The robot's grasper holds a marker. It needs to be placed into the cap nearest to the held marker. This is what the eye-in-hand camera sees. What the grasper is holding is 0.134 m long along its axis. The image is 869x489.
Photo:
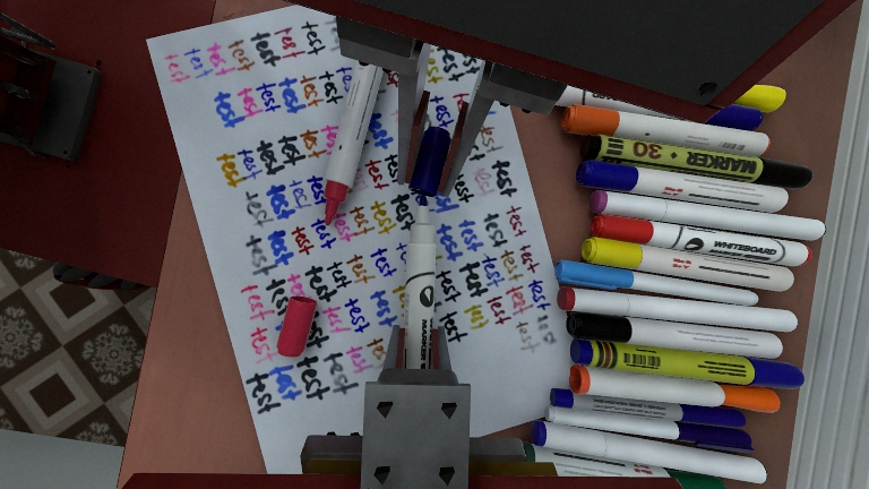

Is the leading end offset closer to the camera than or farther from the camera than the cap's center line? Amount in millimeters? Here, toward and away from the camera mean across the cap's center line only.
Hard to tell from this view: probably between 6.0 mm closer and 11.0 mm farther. I'd look again from closer, or from another side.
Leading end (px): (423, 193)
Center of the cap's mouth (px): (422, 192)
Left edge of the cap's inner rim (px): (410, 189)
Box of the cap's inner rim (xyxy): [410, 188, 434, 196]
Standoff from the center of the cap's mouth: 0.3 mm
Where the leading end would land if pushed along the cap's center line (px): (423, 192)
